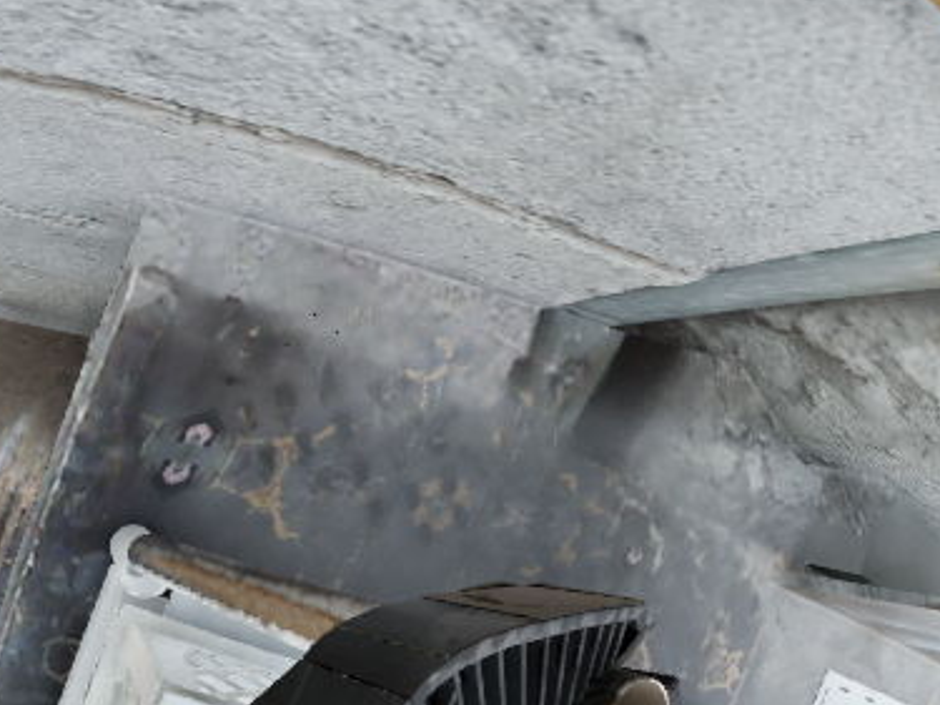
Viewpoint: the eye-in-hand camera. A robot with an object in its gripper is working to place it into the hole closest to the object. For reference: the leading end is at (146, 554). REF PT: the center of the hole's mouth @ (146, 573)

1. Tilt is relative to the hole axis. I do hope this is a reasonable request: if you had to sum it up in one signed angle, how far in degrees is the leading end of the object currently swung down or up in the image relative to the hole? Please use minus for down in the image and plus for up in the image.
-5°
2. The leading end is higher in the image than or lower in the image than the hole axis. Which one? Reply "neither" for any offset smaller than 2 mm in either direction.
Higher
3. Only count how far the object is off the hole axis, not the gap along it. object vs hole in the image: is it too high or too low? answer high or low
high
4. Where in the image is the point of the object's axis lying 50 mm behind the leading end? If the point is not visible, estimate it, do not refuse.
(190, 571)
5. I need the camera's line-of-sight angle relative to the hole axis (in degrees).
15°
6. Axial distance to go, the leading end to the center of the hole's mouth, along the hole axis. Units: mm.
Unclear from this far: roughly 0 to 15 mm. A closer look would settle it.
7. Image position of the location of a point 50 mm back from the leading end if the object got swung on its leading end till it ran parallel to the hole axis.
(165, 586)
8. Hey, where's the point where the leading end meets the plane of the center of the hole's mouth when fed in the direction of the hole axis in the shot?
(145, 552)
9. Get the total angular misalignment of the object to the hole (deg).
11°
